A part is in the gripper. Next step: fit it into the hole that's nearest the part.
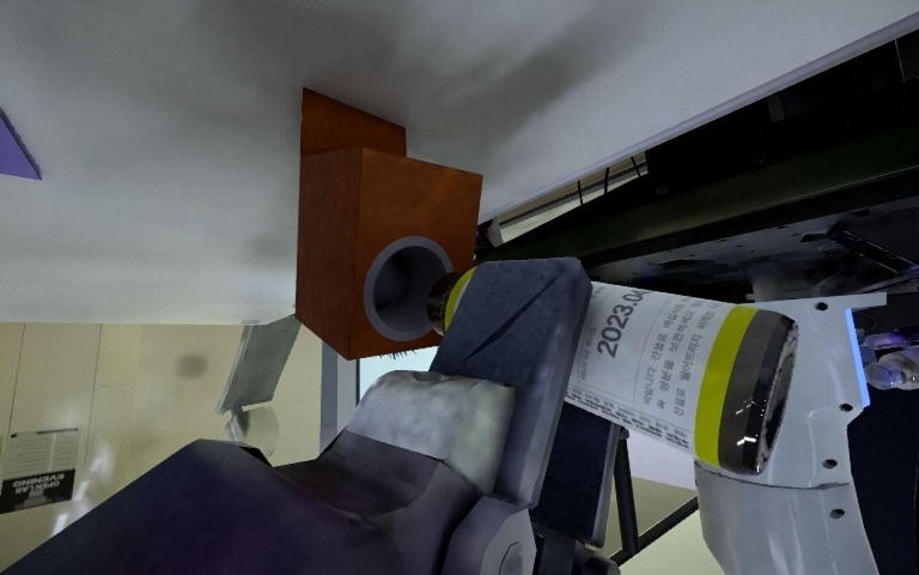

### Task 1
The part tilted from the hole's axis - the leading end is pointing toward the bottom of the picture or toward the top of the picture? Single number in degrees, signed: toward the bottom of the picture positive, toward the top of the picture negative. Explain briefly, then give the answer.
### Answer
Leading end at (453, 303)
50 mm back along its center line: (635, 356)
If it were straight, that would be at (630, 369)
The difference has a component of 13.4 px toward the top of the picture
At about 5.62 px/mm, that's 13.4 / 5.62 = 2.4 mm
Its back end leans asin(2.4 / 50) = 3° that way, so its leading end points toward the bottom of the picture
Answer: 3

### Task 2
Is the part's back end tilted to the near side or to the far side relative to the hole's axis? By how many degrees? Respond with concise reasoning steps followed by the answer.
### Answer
Leading end at (453, 303)
50 mm back along its center line: (635, 356)
If it were straight, that would be at (630, 369)
The difference has a component of 0.8 px to the far side
At about 2.26 px/mm, that's 0.8 / 2.26 = 0.4 mm
Its back end leans asin(0.4 / 50) = 0° that way
Answer: 0°

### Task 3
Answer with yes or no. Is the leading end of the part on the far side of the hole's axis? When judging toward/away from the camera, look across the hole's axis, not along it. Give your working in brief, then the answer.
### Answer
Leading end at (453, 303), hole at (413, 289)
Gap along the axis ≈ 14.7 mm
Pushed straight in, it lands at (423, 292)
Its miss has a component of 10.6 px to the far side
Scale that way ≈ 2.68 px/mm
Offset = 10.6 / 2.68 = 4.0 mm
Answer: Yes

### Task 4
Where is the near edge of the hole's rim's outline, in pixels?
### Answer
(376, 276)

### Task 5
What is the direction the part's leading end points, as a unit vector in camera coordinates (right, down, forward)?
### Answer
[-0.66, -0.16, 0.73]

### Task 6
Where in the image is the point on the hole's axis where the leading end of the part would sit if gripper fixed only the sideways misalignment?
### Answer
(443, 300)
